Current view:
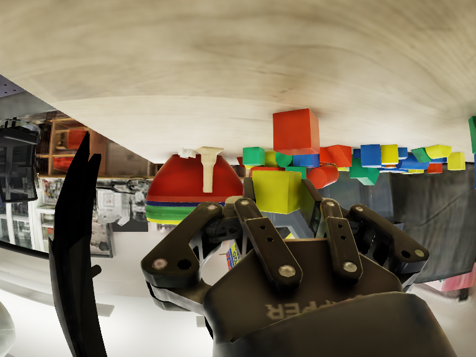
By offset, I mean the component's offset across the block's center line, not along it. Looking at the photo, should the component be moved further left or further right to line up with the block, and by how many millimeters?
Further right, 15.3 mm
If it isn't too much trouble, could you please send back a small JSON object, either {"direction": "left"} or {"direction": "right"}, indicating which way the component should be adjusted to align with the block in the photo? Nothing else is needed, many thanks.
{"direction": "right"}
